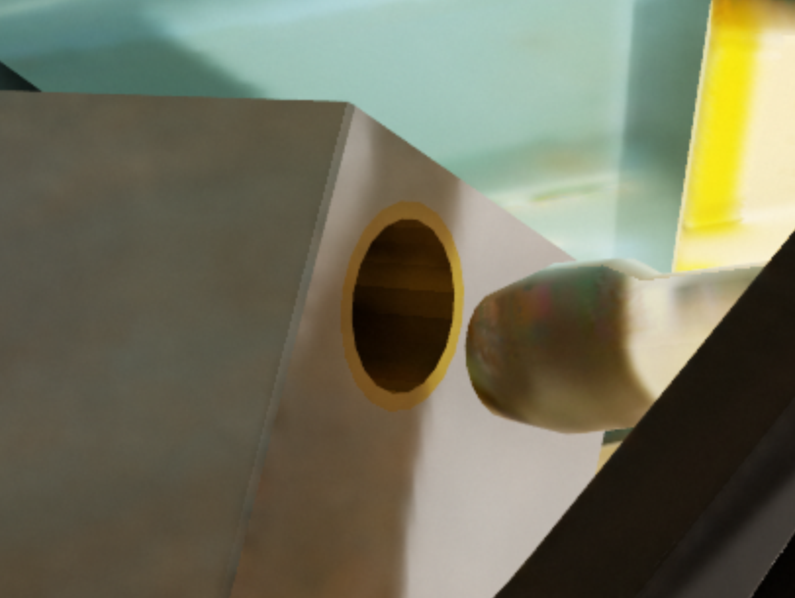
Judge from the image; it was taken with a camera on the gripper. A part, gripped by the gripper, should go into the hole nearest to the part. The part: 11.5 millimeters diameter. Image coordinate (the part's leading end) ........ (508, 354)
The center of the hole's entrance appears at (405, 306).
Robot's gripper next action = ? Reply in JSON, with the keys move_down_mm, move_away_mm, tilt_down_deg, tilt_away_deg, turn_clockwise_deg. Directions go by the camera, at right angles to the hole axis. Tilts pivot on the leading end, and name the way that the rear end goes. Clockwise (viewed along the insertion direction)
{"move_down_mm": -2.7, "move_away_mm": 0.1, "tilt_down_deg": 9, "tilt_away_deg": 8, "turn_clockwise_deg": 0}
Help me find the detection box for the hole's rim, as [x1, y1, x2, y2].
[351, 218, 454, 393]
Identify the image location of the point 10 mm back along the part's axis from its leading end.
(624, 342)
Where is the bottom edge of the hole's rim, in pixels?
(397, 394)
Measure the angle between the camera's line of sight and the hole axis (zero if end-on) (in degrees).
55
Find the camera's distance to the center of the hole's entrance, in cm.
15.0 cm
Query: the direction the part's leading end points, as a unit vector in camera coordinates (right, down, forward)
[-0.82, 0.09, 0.56]
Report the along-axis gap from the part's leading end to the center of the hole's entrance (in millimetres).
8.9
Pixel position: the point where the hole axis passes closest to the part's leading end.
(512, 315)
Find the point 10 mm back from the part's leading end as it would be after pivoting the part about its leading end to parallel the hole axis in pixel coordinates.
(636, 366)
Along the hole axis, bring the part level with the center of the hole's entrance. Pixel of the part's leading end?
(401, 344)
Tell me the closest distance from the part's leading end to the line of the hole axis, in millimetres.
2.7
